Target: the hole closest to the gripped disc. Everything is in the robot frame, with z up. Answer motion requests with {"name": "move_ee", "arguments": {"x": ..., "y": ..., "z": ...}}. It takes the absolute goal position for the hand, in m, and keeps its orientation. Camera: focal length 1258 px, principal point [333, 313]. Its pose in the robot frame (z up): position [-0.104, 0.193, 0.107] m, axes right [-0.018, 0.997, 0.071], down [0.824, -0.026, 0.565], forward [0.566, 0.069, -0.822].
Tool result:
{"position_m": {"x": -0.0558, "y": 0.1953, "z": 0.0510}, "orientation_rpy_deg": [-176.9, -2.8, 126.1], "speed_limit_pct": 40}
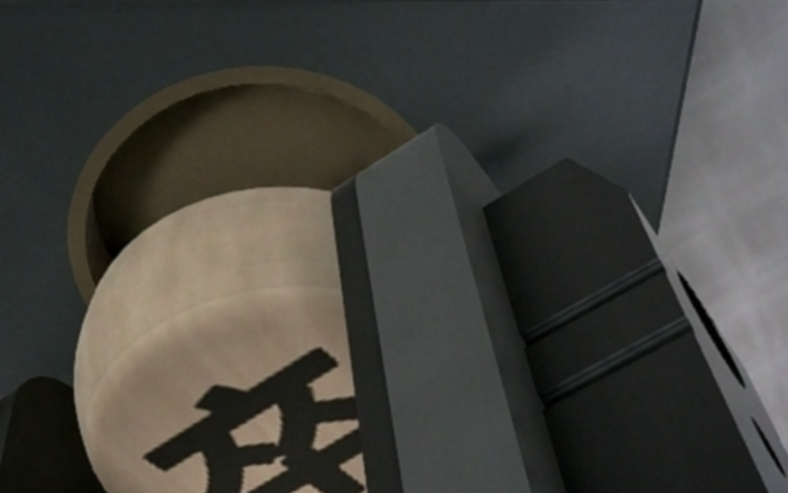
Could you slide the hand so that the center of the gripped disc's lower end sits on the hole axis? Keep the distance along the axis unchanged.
{"name": "move_ee", "arguments": {"x": -0.0549, "y": 0.1951, "z": 0.0510}}
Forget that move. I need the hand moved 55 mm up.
{"name": "move_ee", "arguments": {"x": -0.0558, "y": 0.1953, "z": 0.1060}}
